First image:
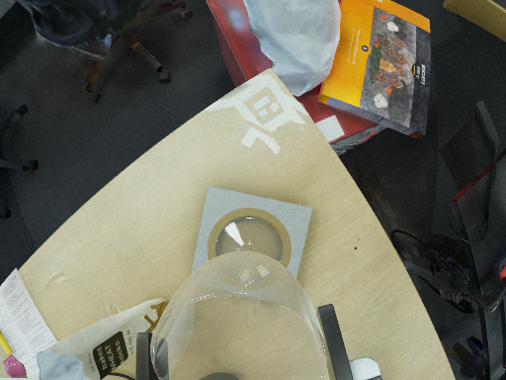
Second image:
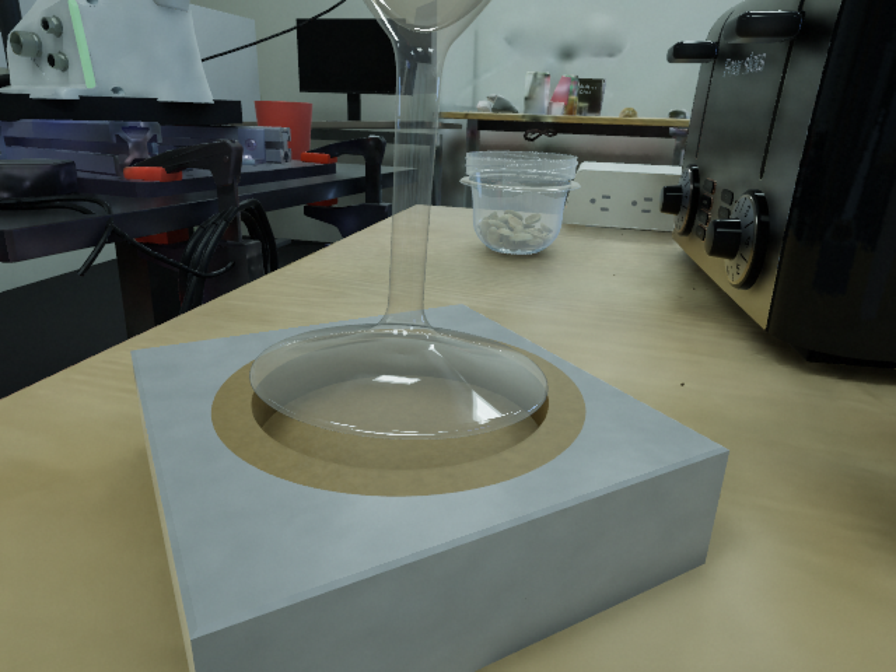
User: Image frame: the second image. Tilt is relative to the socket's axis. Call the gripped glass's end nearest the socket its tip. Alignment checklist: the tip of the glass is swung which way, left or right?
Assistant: left
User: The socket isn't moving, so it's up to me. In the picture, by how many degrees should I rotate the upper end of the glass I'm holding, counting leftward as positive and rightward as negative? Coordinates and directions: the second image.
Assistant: 3°
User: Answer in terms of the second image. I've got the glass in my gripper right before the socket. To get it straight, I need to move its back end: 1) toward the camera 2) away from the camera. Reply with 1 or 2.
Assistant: 1
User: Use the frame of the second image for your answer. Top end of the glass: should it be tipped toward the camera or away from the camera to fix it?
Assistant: toward
